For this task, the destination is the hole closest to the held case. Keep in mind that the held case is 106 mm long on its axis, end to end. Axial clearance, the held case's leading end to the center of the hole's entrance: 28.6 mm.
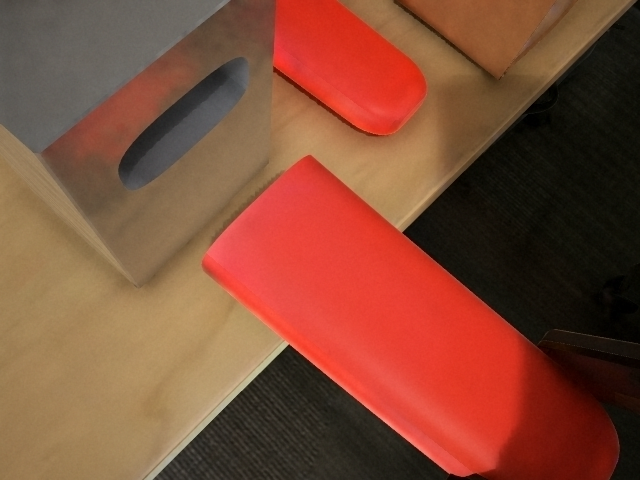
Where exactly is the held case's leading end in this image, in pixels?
(259, 212)

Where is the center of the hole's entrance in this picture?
(188, 123)

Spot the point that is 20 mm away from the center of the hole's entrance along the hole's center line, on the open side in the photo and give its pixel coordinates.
(244, 169)

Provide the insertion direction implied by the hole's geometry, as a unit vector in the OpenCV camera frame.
[-0.76, -0.63, 0.14]

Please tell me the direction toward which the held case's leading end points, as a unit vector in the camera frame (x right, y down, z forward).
[-0.76, -0.63, 0.16]

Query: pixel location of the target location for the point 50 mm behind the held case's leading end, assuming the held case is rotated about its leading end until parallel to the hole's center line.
(405, 335)

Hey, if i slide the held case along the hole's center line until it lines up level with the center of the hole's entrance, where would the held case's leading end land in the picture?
(181, 147)

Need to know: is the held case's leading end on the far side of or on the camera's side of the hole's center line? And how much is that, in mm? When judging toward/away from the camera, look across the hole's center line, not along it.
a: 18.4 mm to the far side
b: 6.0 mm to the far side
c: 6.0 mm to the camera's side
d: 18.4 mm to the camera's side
b

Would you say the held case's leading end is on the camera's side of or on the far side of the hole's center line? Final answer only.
far side

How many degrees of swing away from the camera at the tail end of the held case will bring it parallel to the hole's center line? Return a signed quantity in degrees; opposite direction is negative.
1

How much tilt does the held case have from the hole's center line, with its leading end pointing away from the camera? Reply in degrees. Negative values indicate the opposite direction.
1
